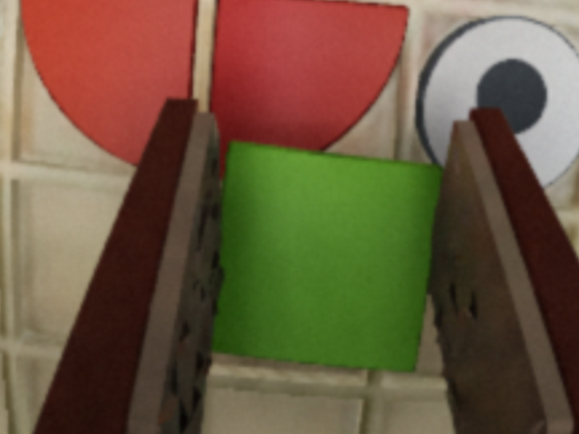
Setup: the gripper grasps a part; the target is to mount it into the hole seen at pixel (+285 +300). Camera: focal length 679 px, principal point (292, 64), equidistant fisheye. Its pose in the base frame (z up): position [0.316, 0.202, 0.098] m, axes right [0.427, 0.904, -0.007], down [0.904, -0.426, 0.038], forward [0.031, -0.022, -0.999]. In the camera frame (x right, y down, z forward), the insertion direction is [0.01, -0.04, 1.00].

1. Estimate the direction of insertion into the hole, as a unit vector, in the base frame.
[0.00, 0.00, -1.00]

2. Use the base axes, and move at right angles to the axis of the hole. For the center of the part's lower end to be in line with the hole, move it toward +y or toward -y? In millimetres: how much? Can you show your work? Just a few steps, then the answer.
Move to the right ≈ -5.0 mm, along [0.40, 0.92, 0.00]
Move further from the camera ≈ 10.1 mm, along [0.92, -0.40, 0.00]
y: -5.0 × 0.92 + 10.1 × -0.4 = -8.6 mm
Answer: 8.6 mm -y

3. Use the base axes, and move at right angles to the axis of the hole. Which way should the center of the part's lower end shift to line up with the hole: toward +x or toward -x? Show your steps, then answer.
Move to the right ≈ -5.0 mm, along [0.40, 0.92, 0.00]
Move further from the camera ≈ 10.1 mm, along [0.92, -0.40, 0.00]
x: -5.0 × 0.4 + 10.1 × 0.92 = 7.3 mm
Answer: +x

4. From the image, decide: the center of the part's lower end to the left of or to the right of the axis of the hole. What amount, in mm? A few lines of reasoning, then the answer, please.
Leading end at (322, 256), hole at (285, 300)
Gap along the axis ≈ 10.4 mm
Pushed straight in, it lands at (319, 232)
Its miss has a component of 35.3 px to the right
Scale that way ≈ 7.1 px/mm
Offset = 35.3 / 7.1 = 5.0 mm
Answer: 5.0 mm right

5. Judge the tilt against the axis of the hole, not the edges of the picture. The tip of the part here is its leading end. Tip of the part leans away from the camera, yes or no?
Yes

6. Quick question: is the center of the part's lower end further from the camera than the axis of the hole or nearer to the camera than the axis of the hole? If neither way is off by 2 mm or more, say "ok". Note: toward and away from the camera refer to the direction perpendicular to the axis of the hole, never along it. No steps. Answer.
Nearer

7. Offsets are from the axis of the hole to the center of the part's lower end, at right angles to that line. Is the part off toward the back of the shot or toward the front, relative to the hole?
Toward the front

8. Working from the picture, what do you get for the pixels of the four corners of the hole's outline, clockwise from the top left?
(199, 202), (388, 218), (365, 386), (190, 372)

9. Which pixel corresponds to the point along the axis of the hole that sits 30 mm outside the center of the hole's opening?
(281, 407)

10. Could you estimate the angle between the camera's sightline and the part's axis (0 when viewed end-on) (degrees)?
10

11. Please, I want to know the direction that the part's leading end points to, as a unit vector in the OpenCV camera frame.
[-0.01, 0.11, 0.99]

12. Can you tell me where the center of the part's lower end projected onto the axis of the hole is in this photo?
(284, 330)
